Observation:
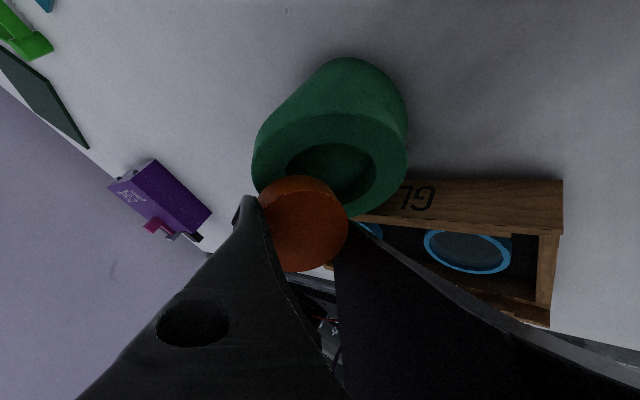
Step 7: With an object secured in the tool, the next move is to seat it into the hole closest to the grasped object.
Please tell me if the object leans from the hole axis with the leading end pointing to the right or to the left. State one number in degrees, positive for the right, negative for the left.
-11
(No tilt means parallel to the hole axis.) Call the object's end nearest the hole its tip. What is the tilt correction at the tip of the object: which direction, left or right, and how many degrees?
Right, 11°
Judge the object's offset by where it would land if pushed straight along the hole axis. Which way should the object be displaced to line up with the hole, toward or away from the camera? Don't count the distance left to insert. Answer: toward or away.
toward
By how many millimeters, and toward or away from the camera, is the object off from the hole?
12 mm away from the camera.
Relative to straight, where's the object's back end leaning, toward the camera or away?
It's leaning toward the camera.
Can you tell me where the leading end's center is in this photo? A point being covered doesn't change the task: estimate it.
(296, 214)
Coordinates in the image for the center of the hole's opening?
(330, 179)
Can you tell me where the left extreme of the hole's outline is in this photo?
(283, 181)
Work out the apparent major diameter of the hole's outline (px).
94 px
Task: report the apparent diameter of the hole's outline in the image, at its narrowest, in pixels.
64 px
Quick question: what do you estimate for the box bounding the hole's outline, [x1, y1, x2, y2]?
[283, 143, 376, 207]
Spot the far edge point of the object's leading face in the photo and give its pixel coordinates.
(302, 248)
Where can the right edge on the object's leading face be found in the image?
(337, 208)
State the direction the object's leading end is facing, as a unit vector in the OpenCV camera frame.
[-0.23, -0.44, 0.87]
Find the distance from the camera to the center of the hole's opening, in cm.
10.9 cm
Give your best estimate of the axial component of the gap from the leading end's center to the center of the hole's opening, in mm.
9 mm
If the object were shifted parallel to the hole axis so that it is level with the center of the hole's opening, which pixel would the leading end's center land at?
(296, 198)
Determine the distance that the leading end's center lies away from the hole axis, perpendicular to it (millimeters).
19 mm
